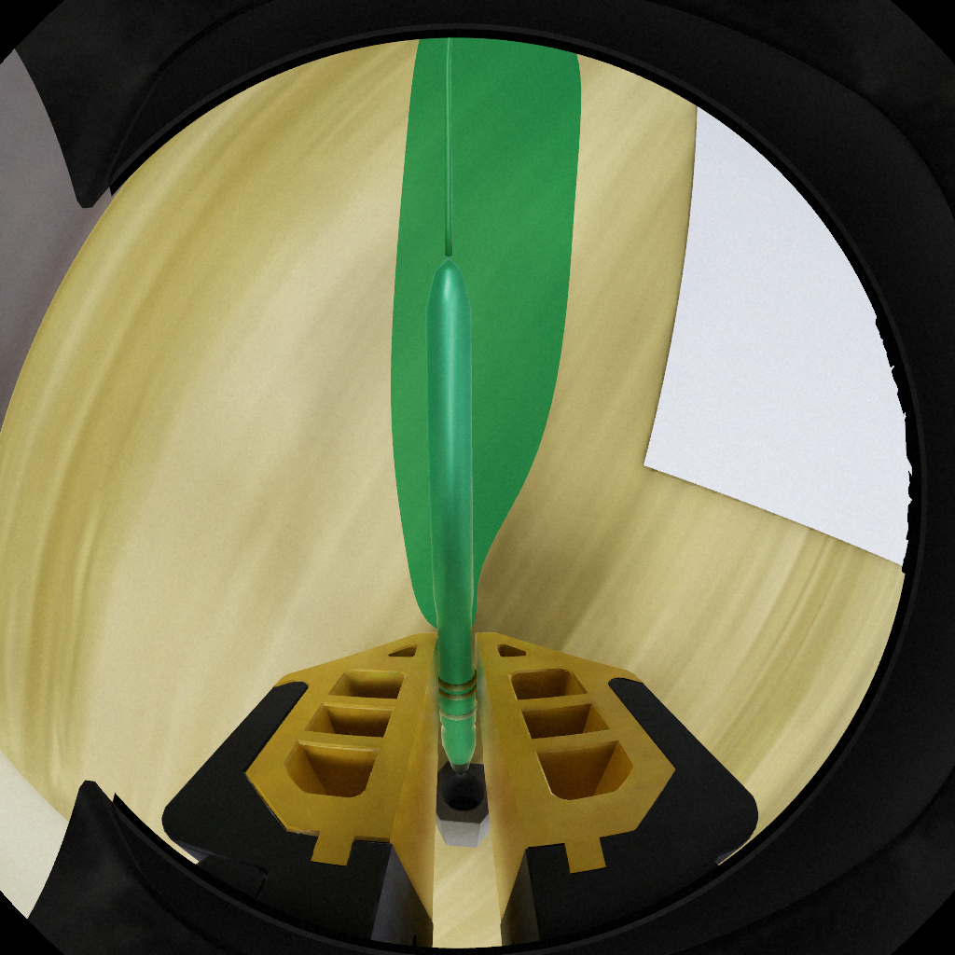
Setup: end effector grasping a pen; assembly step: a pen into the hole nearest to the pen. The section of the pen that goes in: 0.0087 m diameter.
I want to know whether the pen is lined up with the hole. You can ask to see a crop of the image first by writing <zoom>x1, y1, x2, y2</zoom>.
<zoom>390, 690, 550, 850</zoom>
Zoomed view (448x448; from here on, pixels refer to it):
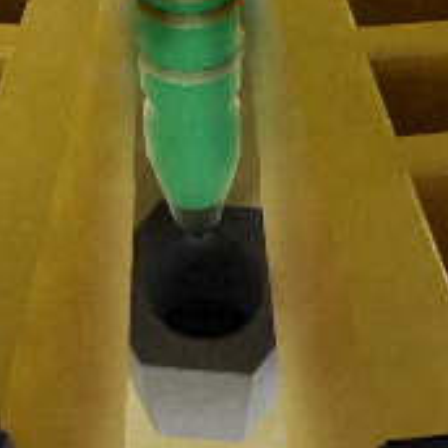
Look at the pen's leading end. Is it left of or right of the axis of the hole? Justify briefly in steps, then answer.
Leading end at (197, 233), hole at (205, 285)
Gap along the axis ≈ 6.3 mm
Pushed straight in, it lands at (198, 250)
Its miss has a component of 6.0 px left
Scale that way ≈ 9.65 px/mm
Offset = 6.0 / 9.65 = 0.6 mm
Final answer: Left
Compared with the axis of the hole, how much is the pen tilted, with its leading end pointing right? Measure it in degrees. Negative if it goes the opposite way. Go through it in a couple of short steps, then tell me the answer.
Leading end at (197, 233)
30 mm back along its center line: (189, 42)
If it were straight, that would be at (194, 122)
The difference has a component of 4.9 px left
At about 12.09 px/mm, that's 4.9 / 12.09 = 0.4 mm
Its rear end leans asin(0.4 / 30) = 1° that way, so its leading end points right
Final answer: 1
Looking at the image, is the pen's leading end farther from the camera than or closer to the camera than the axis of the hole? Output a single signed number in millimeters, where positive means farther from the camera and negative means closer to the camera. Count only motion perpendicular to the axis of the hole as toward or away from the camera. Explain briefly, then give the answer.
Leading end at (197, 233), hole at (205, 285)
Gap along the axis ≈ 6.3 mm
Pushed straight in, it lands at (198, 250)
Its miss has a component of 34.7 px farther from the camera
Scale that way ≈ 8.54 px/mm
Offset = 34.7 / 8.54 = 4.1 mm
Final answer: 4.1
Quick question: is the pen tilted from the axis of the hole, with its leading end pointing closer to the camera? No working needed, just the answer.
Yes
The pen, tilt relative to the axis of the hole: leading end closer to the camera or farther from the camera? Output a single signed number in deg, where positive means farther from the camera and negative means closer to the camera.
-16
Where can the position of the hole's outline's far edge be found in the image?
(203, 232)
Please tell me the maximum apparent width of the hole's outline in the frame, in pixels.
120
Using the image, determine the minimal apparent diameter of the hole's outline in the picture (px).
105
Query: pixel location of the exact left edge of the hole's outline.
(144, 285)
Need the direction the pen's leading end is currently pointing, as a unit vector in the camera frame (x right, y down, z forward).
[0.00, 0.96, 0.29]
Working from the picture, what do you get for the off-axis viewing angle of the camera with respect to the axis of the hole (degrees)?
16
